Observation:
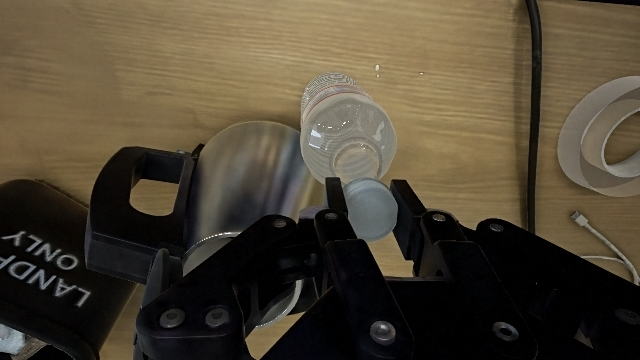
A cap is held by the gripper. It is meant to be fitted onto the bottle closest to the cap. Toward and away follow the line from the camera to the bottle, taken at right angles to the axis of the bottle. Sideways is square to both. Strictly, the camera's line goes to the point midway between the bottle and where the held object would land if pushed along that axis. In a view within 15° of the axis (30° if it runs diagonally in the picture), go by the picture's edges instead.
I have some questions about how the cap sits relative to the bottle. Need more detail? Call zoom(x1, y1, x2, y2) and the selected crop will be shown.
zoom(310, 110, 450, 250)
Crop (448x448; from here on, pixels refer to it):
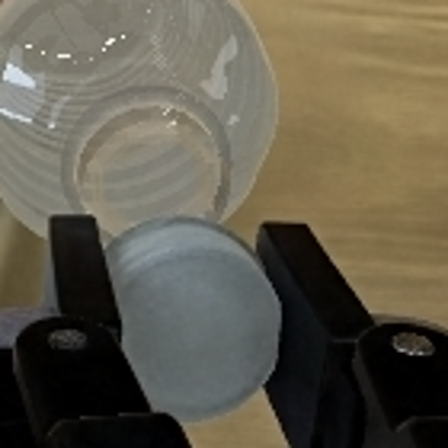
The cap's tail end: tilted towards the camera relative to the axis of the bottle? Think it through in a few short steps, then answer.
If it were straight, the cap would be seen about 29° from end-on
It's seen about 21° from end-on
Its tail end leans 29 - 21 = 8° towards the camera, so its leading end points away from the camera
=> Yes
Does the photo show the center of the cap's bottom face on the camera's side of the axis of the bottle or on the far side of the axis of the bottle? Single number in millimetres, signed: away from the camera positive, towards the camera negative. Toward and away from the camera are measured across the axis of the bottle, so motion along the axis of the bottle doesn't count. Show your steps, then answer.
Leading end at (175, 309), bottle at (155, 192)
Gap along the axis ≈ 28.4 mm
Pushed straight on, it lands at (148, 232)
Its miss has a component of 35.5 px away from the camera
Scale that way ≈ 5.37 px/mm
Offset = 35.5 / 5.37 = 6.6 mm
=> 6.6
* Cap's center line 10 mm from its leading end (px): (187, 332)
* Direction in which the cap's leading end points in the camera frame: [-0.05, -0.25, 0.97]
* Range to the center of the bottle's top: 19.2 cm
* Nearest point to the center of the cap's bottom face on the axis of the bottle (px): (184, 264)
